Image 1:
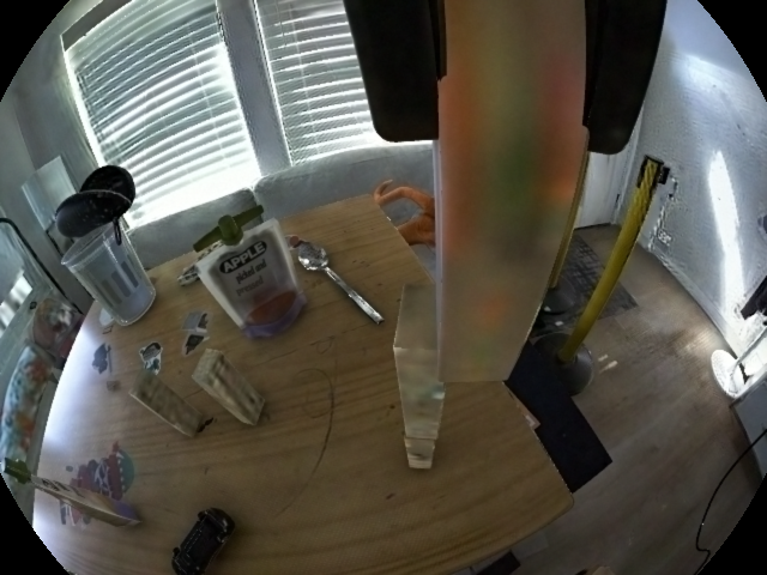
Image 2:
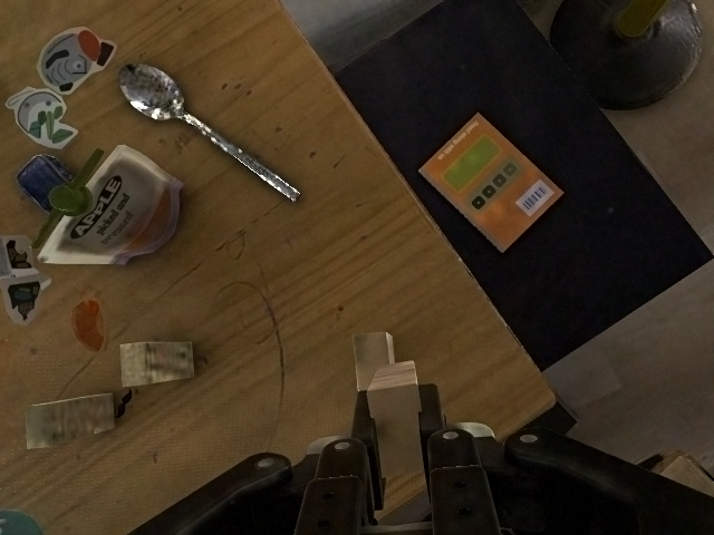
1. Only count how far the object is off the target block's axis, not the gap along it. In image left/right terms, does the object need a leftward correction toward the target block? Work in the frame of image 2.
Yes
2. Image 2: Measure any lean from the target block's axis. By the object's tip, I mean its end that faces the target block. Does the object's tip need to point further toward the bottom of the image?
Yes
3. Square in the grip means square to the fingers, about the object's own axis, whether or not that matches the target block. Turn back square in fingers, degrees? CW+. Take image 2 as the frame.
+3°
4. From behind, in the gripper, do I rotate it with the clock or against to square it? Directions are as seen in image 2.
with
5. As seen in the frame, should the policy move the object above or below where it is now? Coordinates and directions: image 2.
Above
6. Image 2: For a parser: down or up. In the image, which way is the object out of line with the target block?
down
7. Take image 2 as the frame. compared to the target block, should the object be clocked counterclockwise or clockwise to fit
clockwise
